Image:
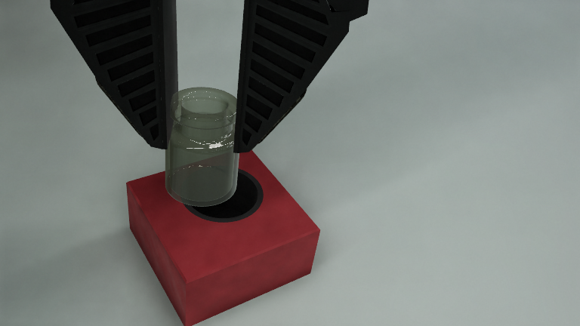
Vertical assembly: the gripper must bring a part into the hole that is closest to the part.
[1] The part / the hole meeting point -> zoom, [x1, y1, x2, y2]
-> [120, 60, 340, 280]
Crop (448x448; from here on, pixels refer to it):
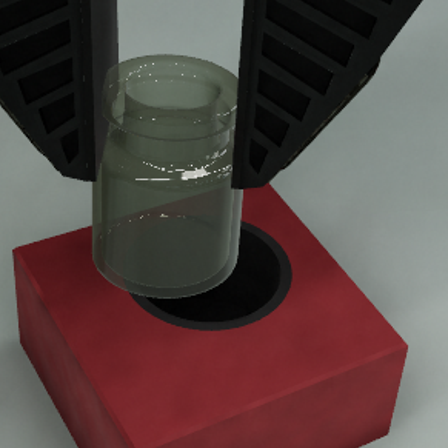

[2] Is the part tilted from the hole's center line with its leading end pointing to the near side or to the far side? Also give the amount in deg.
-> near side, 6.7°

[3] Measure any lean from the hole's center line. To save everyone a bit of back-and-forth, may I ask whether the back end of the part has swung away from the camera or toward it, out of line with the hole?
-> Away

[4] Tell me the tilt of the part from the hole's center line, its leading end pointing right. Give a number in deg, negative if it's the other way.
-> -0.2

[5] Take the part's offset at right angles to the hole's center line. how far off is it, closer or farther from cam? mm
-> closer, 2 mm

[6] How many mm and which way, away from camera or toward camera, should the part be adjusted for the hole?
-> 2 mm away from the camera.

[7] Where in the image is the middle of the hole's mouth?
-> (208, 269)

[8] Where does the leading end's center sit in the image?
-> (165, 255)

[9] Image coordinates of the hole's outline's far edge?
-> (209, 221)

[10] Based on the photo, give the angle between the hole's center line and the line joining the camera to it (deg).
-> 46.7°

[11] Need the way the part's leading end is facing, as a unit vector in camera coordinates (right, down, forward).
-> [-0.12, 0.83, 0.54]

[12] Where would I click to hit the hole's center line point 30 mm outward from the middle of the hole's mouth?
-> (218, 110)

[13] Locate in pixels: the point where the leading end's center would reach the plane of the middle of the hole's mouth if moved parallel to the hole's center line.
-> (164, 275)
